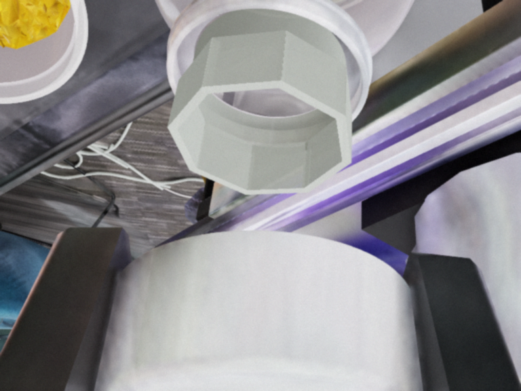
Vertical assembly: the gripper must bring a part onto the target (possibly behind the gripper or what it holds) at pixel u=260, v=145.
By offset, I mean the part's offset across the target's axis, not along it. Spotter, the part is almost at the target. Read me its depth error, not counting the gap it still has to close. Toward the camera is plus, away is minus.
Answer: +7.0 mm
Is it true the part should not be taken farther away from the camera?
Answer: No
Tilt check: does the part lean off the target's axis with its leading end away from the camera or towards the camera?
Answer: Away
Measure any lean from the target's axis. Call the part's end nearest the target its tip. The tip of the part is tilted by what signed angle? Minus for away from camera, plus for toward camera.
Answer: -4°
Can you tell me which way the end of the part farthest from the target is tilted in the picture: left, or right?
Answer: Right
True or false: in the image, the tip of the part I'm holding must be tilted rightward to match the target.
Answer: True
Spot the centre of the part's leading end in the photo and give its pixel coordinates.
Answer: (262, 311)
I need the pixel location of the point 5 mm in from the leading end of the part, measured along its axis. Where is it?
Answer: (261, 352)
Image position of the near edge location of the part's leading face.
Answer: (274, 229)
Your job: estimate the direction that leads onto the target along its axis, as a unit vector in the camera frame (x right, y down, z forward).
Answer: [0.10, -0.83, 0.55]
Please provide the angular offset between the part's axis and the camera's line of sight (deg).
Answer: 64
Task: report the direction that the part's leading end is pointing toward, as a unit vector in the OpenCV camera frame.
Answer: [0.03, -0.80, 0.60]
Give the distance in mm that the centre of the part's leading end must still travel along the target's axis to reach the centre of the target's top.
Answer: 29.8 mm
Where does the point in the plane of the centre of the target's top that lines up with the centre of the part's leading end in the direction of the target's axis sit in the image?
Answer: (282, 117)
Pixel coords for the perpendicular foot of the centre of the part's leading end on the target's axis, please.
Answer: (237, 329)
